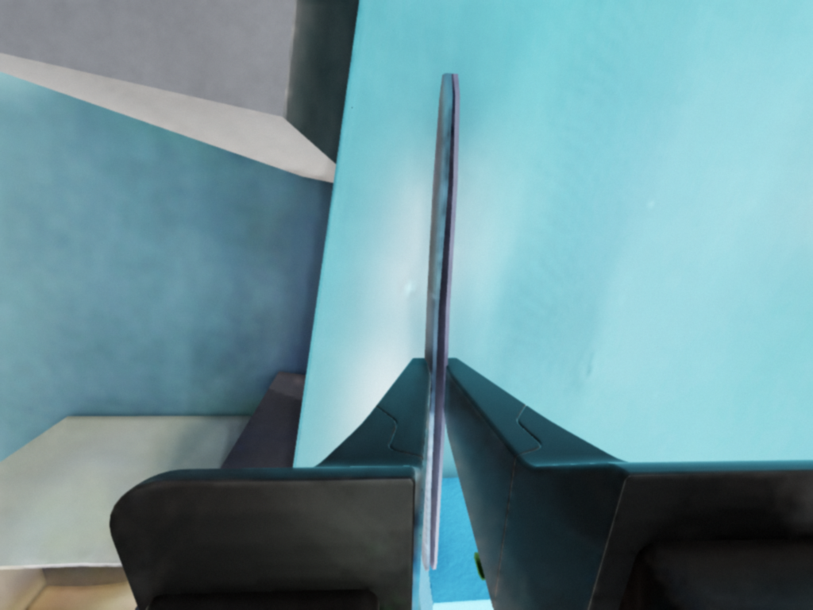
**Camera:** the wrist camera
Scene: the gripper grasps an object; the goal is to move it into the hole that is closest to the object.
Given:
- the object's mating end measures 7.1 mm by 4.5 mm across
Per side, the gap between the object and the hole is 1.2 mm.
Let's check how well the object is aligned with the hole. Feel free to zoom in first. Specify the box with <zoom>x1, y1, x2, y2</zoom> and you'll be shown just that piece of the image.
<zoom>300, 370, 540, 610</zoom>
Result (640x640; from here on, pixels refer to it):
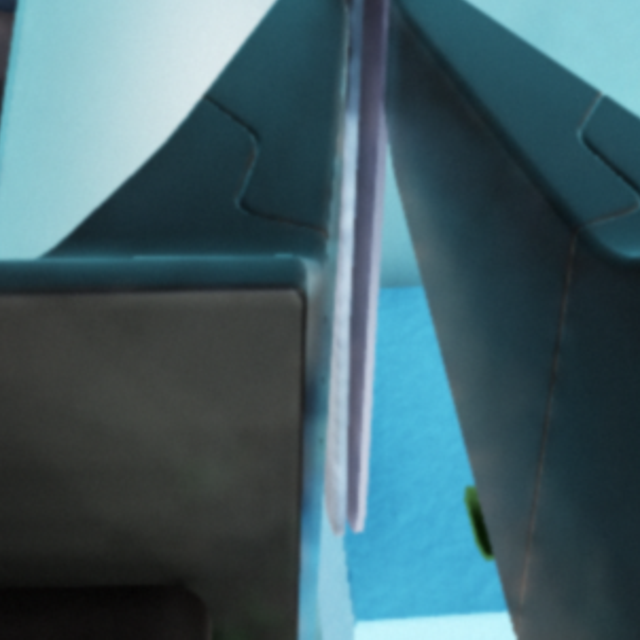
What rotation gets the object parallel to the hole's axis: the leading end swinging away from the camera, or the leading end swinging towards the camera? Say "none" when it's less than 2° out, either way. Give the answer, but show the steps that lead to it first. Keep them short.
If it were straight, the object would be seen about 39° from end-on
It's seen about 35° from end-on
Its back end leans 39 - 35 = 4° towards the camera, so its leading end points away from the camera
Answer: towards
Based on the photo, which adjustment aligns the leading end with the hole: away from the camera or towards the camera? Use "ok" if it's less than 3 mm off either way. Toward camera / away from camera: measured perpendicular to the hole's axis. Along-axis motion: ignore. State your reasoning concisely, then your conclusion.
Leading end at (342,516), hole at (498,520)
Gap along the axis ≈ 6.2 mm
Pushed straight in, it lands at (341,551)
Its miss has a component of 60.4 px towards the camera
Scale that way ≈ 6.89 px/mm
Offset = 60.4 / 6.89 = 8.8 mm
Answer: away
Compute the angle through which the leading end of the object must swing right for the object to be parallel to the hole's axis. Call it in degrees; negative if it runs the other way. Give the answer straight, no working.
1
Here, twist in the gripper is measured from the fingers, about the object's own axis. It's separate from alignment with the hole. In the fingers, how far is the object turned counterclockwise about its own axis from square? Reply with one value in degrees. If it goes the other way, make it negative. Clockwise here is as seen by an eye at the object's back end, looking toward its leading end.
11
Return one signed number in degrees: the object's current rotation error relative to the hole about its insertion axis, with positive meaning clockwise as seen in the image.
-9
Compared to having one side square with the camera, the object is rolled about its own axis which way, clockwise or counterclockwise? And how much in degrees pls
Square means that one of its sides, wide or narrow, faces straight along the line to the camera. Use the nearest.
counterclockwise, 19°
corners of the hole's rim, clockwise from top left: (465,490), (512,487), (533,553), (482,556)
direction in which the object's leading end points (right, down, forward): [-0.01, 0.94, 0.33]
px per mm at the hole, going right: 7.4
